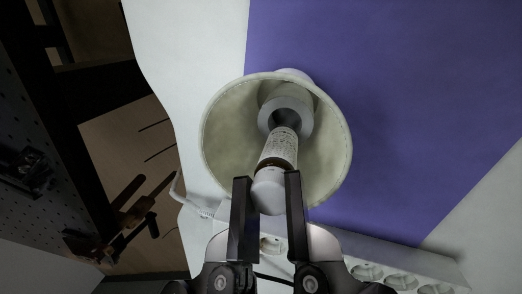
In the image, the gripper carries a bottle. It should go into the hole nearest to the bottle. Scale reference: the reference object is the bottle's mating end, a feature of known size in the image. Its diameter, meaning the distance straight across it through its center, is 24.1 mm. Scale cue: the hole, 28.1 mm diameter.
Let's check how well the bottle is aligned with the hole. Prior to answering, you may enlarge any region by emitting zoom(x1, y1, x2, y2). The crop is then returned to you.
zoom(180, 40, 350, 210)
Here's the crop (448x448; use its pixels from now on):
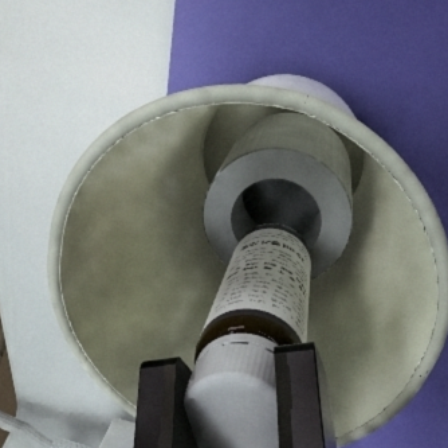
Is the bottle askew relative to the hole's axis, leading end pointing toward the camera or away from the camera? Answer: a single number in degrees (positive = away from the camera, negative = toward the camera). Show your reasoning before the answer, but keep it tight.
If it were straight, the bottle would be seen about 28° from end-on
It's seen about 23° from end-on
Its rear end leans 28 - 23 = 5° toward the camera, so its leading end points away from the camera
So: 5
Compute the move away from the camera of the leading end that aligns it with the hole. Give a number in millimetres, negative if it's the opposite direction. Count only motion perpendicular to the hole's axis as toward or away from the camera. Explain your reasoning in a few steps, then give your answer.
Leading end at (272, 257), hole at (275, 222)
Gap along the axis ≈ 3.2 mm
Pushed straight in, it lands at (273, 253)
Its miss has a component of 30.5 px away from the camera
Scale that way ≈ 2.88 px/mm
Offset = 30.5 / 2.88 = 10.6 mm
So: -10.6
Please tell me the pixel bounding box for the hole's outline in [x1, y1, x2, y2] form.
[230, 178, 321, 262]
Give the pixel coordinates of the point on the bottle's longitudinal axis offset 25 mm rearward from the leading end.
(264, 292)
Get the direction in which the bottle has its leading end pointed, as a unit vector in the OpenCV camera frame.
[0.19, -0.42, 0.89]
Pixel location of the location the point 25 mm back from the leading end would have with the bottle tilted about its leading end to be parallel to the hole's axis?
(262, 299)
